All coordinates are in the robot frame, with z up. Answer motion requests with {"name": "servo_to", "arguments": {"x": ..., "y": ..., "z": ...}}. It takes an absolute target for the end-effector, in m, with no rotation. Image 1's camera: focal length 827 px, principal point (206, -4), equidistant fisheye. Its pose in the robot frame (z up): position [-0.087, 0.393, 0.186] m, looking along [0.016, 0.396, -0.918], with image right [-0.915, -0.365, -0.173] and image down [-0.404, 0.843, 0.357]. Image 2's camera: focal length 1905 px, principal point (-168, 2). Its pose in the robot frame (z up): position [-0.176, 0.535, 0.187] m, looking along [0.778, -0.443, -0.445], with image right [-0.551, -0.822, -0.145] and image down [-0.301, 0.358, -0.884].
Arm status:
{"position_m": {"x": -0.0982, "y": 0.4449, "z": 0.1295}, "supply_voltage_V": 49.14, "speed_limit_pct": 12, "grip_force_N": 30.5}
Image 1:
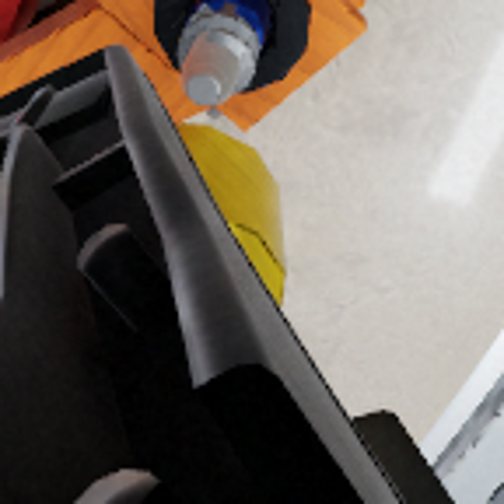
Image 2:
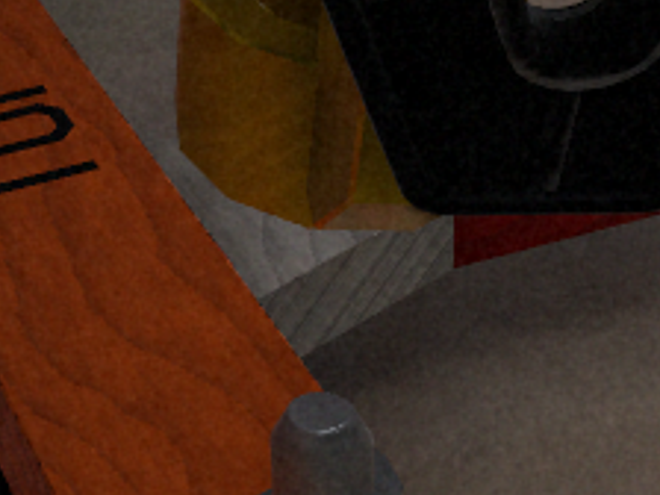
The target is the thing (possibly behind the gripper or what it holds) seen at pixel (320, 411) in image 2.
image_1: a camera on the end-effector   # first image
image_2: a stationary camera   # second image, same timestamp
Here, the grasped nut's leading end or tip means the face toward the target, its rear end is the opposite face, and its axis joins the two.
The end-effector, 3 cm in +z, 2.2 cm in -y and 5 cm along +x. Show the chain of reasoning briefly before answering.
Now at {"x": -0.0982, "y": 0.4449, "z": 0.1295}
Move by {"x": 0.0500, "y": -0.0220, "z": 0.0300}
x: -0.0982 + 0.0500 = -0.0482
y: 0.4449 - 0.0220 = 0.4229
z: 0.1295 + 0.0300 = 0.1595
Answer: {"name": "servo_to", "arguments": {"x": -0.0482, "y": 0.4229, "z": 0.1595}}
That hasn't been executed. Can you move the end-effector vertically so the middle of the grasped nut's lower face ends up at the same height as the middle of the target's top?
{"name": "servo_to", "arguments": {"x": -0.0982, "y": 0.4449, "z": 0.1032}}
